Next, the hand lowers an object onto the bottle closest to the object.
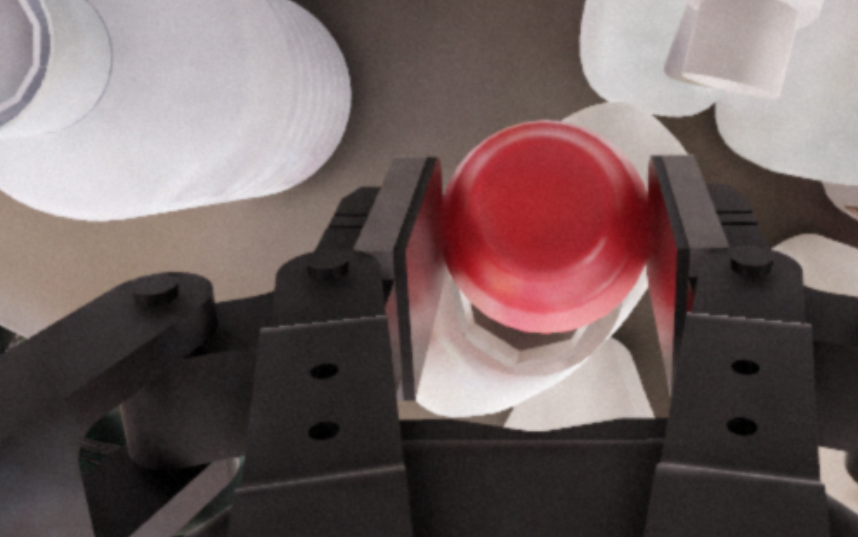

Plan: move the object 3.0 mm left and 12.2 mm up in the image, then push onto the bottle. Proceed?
Not yet. That move goes the wrong way. Tilt the object's tail end 9.8° down in the image, pivoting on its leading end. Shift the object 3.0 mm left and 12.2 mm down in the image. Then guide it straight on.
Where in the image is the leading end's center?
(546, 225)
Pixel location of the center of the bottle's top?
(529, 290)
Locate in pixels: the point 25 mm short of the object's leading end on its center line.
(542, 208)
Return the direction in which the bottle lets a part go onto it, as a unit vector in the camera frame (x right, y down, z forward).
[-0.01, -0.03, 1.00]
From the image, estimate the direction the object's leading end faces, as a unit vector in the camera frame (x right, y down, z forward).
[0.00, 0.14, 0.99]
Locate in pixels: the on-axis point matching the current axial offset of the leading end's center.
(527, 299)
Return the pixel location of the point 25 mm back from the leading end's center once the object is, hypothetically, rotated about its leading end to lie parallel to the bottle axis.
(544, 239)
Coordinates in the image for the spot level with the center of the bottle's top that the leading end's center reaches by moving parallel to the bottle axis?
(546, 221)
